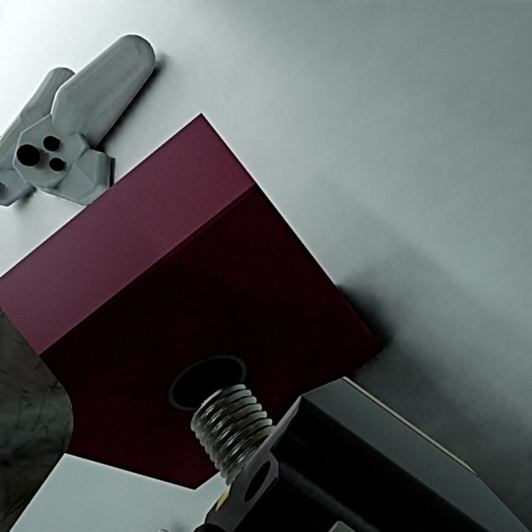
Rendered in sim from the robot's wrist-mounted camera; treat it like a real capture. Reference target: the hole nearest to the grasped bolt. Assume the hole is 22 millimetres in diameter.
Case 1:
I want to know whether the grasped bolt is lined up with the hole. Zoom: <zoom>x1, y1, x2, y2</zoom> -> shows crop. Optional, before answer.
<zoom>80, 320, 260, 500</zoom>
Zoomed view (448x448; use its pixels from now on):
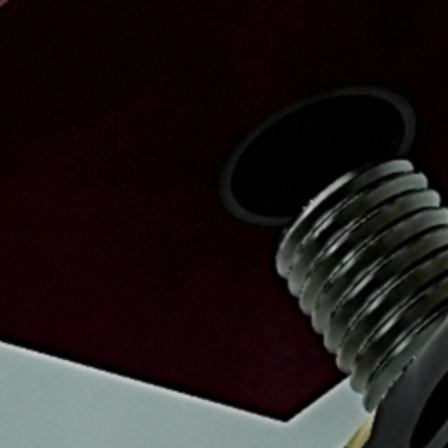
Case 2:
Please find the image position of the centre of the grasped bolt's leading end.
[340, 208]
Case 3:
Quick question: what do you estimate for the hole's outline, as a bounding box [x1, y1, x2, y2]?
[231, 94, 404, 217]
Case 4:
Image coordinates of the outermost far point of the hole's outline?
[339, 202]
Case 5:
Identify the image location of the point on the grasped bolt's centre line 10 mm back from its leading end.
[389, 279]
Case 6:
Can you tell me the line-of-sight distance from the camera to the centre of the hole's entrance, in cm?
15.5 cm
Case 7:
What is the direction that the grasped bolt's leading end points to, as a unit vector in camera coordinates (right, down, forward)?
[-0.59, -0.65, 0.48]
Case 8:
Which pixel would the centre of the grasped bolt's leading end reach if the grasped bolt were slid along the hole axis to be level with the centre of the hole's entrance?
[314, 147]
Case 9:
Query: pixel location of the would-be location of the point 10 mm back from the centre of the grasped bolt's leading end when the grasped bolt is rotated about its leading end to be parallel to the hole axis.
[372, 282]
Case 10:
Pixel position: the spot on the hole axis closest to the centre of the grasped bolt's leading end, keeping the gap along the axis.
[346, 218]
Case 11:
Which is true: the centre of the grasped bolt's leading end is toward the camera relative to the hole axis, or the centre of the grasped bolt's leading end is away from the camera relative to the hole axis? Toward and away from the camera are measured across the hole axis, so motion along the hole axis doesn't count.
Toward
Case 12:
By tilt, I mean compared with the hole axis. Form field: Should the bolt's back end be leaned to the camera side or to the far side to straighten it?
The back end should be leaned 11° to the camera side.
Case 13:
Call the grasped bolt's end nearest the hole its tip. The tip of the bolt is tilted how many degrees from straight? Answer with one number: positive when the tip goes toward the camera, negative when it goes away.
+11°
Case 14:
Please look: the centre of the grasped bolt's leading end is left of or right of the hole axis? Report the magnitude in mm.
0.2 mm left
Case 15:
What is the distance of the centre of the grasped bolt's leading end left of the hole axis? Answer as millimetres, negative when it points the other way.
+0.2
